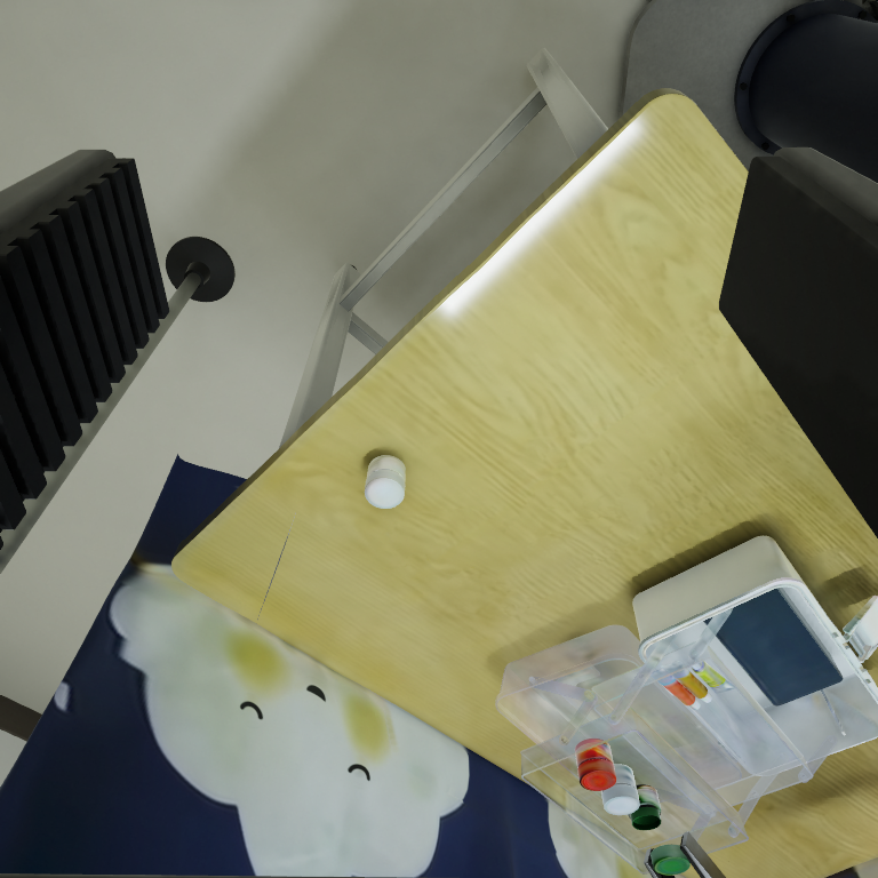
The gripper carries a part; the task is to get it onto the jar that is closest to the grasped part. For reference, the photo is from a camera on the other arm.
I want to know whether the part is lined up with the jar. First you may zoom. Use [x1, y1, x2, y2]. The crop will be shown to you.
[590, 758, 710, 878]
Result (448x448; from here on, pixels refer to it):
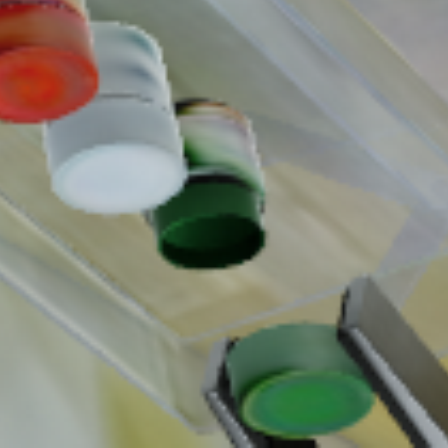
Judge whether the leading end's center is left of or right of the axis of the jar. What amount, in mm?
13.9 mm right
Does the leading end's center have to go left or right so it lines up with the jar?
left
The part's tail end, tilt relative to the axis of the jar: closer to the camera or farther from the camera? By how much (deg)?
0.9° closer
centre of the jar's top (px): (211, 242)
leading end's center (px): (295, 356)
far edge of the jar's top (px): (218, 270)
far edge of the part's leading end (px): (302, 390)
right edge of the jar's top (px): (266, 235)
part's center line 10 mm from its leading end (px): (304, 398)
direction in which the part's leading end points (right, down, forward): [0.02, -0.56, 0.83]
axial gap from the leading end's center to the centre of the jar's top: 29.4 mm
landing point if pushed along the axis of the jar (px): (267, 239)
